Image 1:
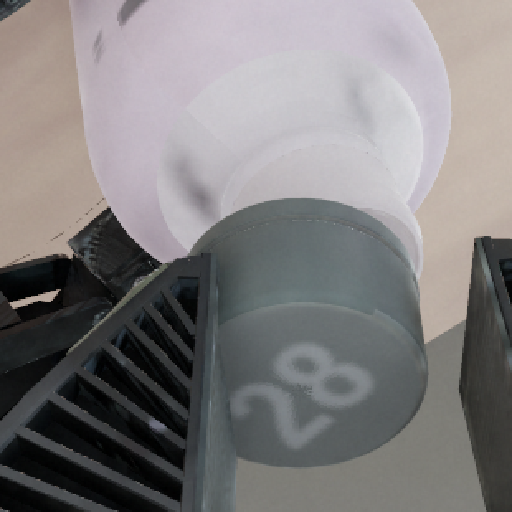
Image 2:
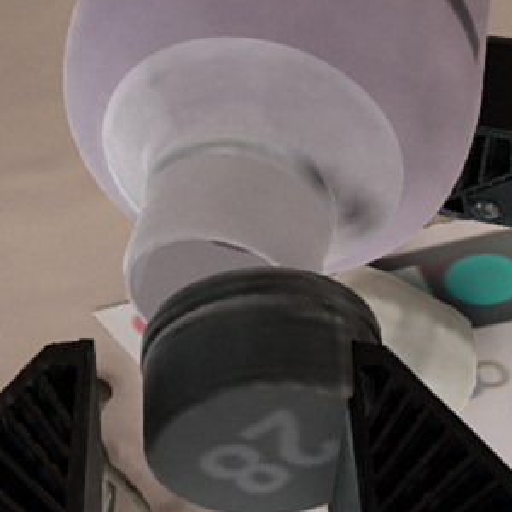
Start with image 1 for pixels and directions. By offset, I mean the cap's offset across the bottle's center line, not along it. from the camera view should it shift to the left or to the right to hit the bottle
to the right
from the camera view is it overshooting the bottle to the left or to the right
to the left
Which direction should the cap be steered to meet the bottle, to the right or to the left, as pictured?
It should be steered to the right.
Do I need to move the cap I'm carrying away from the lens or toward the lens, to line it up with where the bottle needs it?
I need to move it away from the lens.
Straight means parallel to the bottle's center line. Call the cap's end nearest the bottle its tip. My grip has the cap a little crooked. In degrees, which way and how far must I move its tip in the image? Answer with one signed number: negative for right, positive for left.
12.4°
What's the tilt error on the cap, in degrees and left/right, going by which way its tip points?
12.4° right
